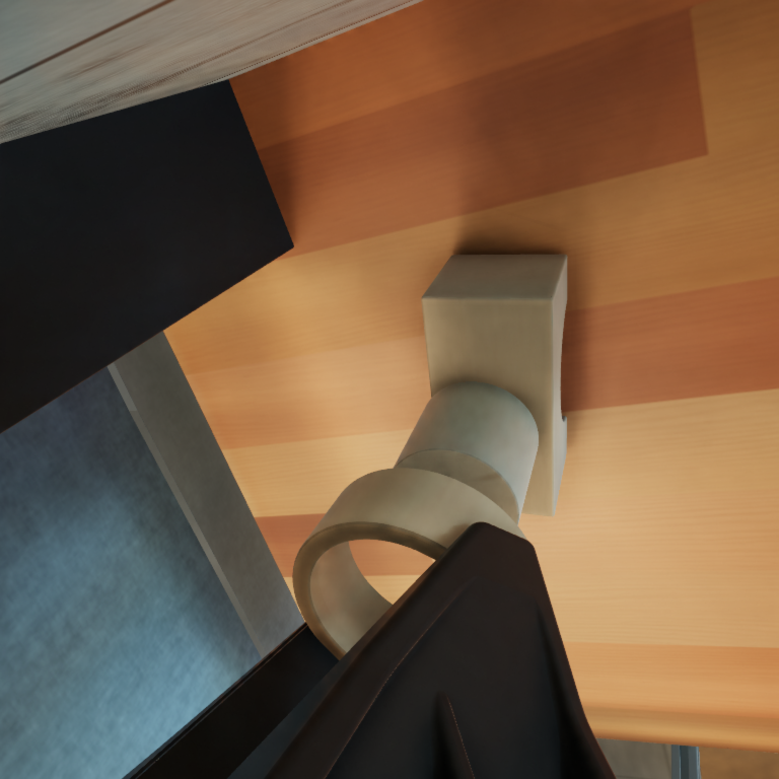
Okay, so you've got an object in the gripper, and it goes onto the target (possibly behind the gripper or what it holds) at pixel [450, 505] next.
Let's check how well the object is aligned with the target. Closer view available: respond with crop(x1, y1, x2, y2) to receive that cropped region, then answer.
crop(220, 250, 600, 630)
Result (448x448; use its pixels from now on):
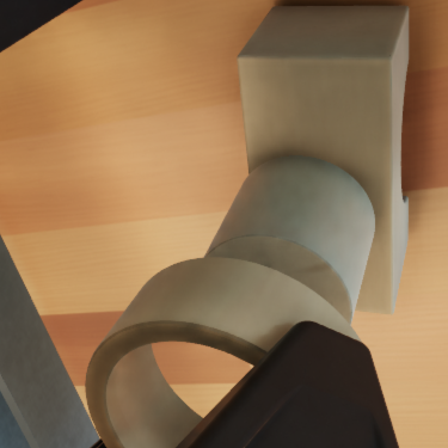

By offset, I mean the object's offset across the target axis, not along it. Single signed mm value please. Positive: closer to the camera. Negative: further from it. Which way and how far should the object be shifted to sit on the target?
-5.7

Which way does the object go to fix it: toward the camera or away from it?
Away from the camera, 5.7 mm.
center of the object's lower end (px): (247, 364)
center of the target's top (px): (271, 301)
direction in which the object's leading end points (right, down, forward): [0.39, -0.48, 0.79]
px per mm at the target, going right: 5.7
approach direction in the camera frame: [0.31, -0.50, 0.81]
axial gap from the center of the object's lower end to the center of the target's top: 21.6 mm
